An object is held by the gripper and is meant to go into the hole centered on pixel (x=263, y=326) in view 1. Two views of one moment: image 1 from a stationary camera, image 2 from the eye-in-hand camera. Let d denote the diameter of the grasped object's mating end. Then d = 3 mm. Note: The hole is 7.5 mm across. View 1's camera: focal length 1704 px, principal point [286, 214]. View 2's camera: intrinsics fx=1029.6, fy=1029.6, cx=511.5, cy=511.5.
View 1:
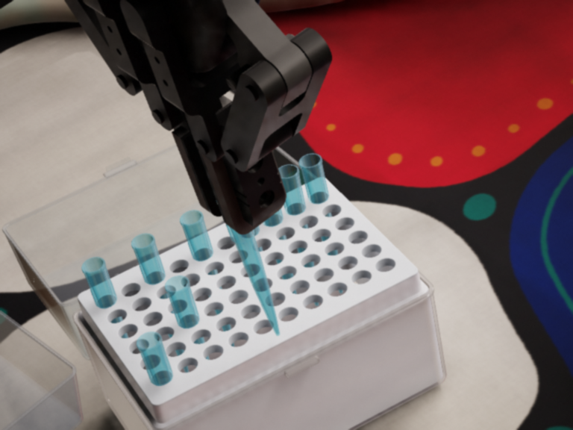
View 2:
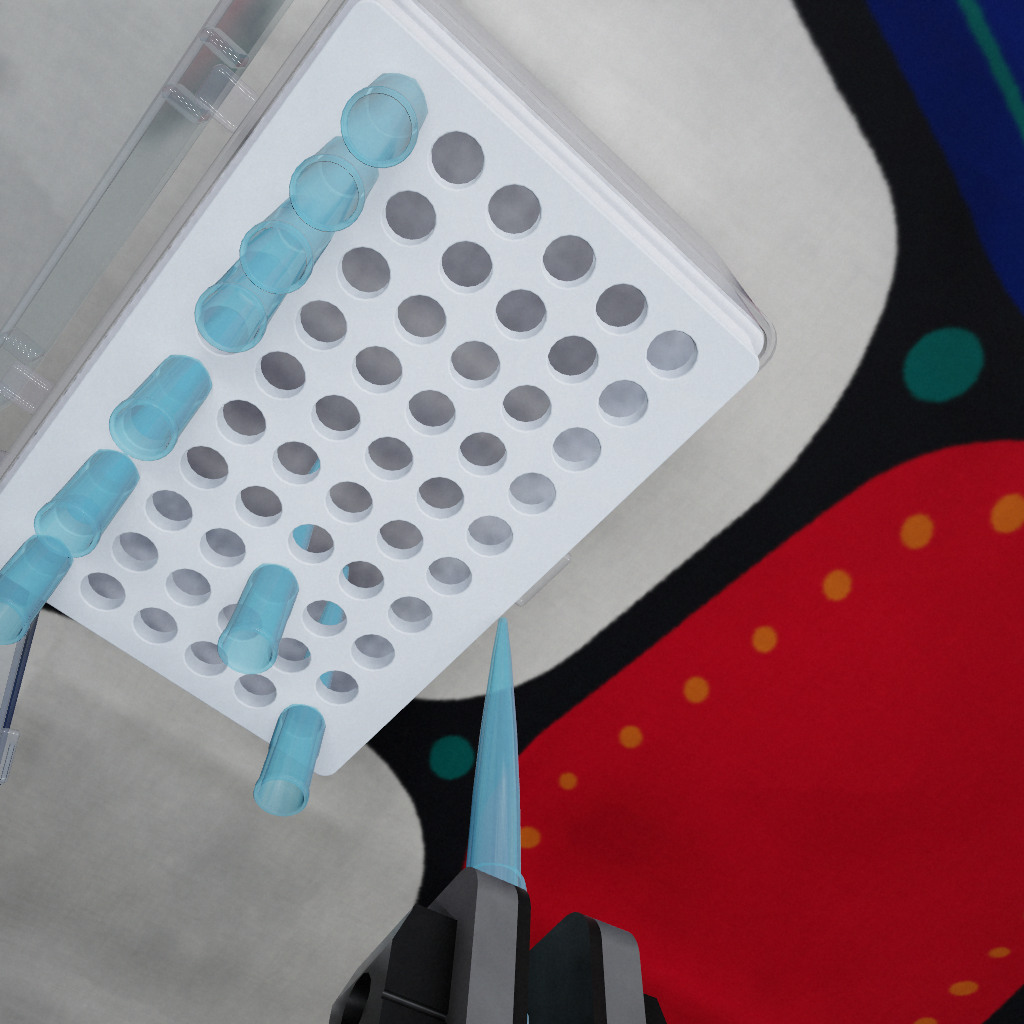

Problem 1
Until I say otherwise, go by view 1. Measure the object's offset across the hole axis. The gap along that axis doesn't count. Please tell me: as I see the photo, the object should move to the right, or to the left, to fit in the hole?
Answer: To the left
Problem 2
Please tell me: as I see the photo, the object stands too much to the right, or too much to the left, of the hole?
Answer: Too much to the right
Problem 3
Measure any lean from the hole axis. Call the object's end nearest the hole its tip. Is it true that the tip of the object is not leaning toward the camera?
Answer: Yes
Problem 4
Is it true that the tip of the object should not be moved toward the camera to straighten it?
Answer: No
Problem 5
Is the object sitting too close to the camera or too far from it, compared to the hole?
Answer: Too close
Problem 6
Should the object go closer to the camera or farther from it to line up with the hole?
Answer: Farther
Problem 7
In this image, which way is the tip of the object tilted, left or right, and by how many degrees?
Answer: Right, 3.1 degrees
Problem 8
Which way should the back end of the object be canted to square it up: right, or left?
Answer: It should be canted right.
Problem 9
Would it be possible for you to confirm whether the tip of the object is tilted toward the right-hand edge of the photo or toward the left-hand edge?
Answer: It is tilted toward the right-hand edge.
